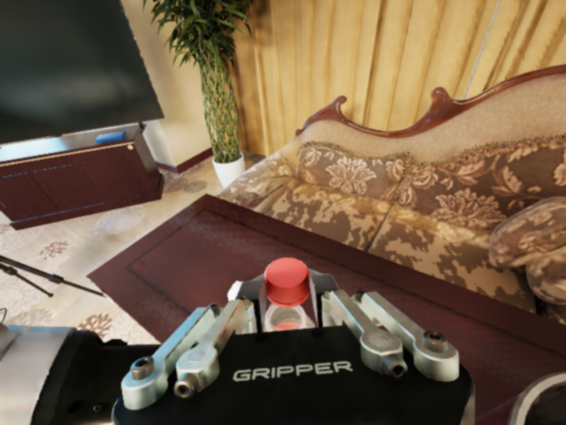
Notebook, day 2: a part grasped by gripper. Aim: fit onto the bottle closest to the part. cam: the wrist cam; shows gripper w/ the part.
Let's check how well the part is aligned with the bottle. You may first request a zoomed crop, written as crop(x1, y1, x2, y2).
crop(210, 260, 320, 370)
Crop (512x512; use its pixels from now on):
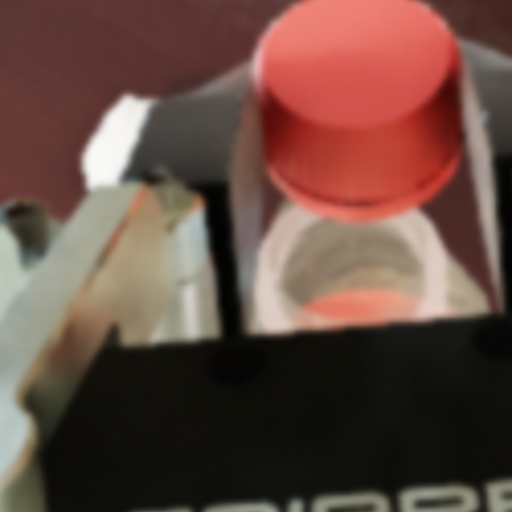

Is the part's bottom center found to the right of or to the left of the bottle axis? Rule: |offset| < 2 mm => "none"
right

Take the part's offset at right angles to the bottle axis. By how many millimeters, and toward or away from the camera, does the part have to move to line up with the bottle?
5 mm toward the camera.

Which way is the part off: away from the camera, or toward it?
away

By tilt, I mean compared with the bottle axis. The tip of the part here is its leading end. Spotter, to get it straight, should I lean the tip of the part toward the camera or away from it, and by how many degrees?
Away from the camera, 7°

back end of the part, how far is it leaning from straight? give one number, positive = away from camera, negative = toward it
+7°
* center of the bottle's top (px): (350, 273)
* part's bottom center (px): (361, 135)
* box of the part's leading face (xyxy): [262, 60, 461, 221]
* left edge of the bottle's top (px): (253, 287)
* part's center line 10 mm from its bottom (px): (358, 89)
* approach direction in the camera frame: [0.07, 0.78, 0.63]
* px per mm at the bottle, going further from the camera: 5.9
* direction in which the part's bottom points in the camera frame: [0.06, 0.85, 0.52]
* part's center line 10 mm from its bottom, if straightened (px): (357, 95)
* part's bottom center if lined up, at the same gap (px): (336, 170)
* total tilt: 7°
